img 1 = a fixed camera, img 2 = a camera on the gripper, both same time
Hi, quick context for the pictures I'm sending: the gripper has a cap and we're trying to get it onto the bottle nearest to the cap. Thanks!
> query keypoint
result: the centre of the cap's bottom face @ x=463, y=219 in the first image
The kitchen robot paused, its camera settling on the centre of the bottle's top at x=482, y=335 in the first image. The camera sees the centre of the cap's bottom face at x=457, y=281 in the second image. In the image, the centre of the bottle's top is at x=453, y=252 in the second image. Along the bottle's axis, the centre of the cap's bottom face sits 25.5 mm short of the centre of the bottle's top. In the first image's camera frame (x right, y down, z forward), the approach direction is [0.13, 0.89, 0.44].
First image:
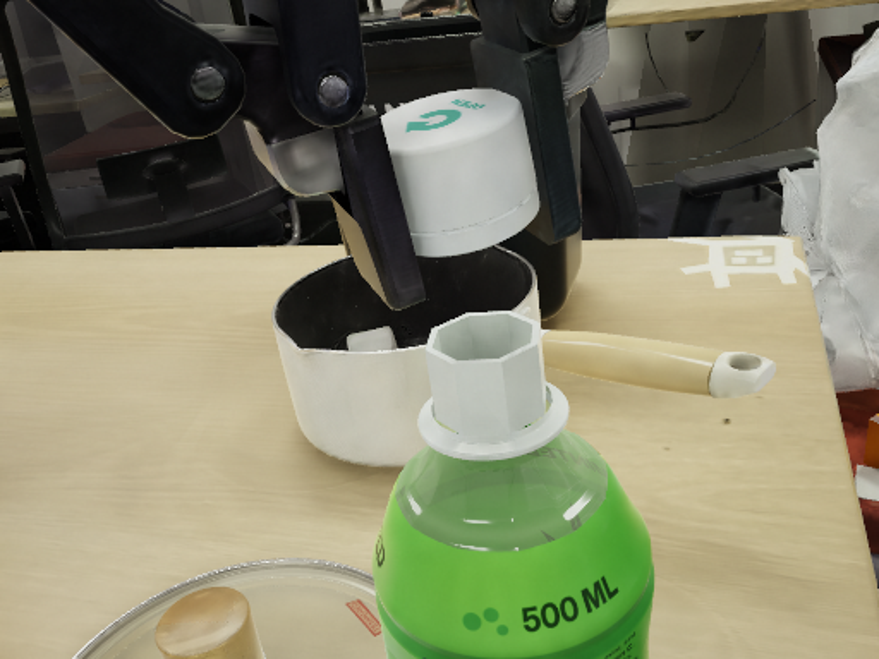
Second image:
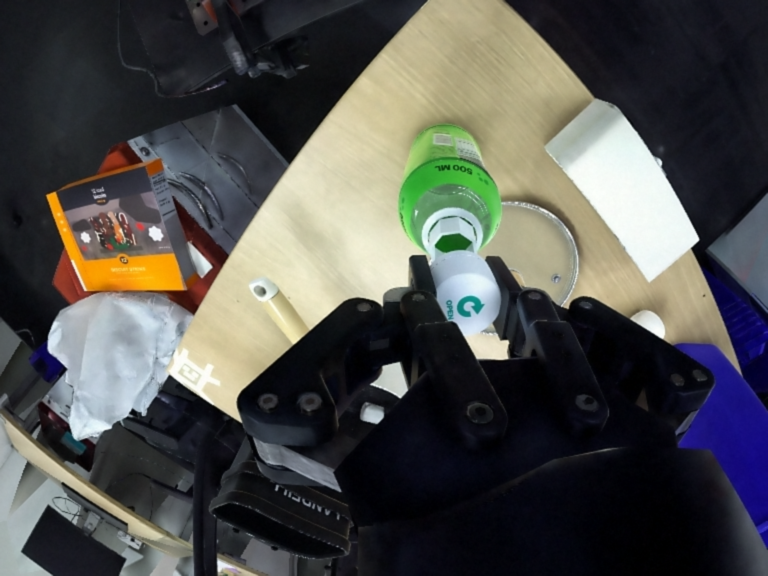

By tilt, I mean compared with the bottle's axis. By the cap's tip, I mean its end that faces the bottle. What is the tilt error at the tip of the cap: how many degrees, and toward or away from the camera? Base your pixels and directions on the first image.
5.7° away from the camera

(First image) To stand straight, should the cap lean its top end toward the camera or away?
away

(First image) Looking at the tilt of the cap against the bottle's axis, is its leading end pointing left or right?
right
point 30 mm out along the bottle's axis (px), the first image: x=465, y=196
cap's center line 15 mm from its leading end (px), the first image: x=446, y=146
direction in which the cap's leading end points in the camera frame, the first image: [0.22, 0.83, 0.52]
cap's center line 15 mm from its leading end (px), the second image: x=463, y=299
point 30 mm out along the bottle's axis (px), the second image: x=456, y=285
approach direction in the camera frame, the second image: [0.12, -0.54, 0.83]
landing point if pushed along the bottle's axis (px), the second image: x=455, y=253
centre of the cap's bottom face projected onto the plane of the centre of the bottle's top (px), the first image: x=478, y=336
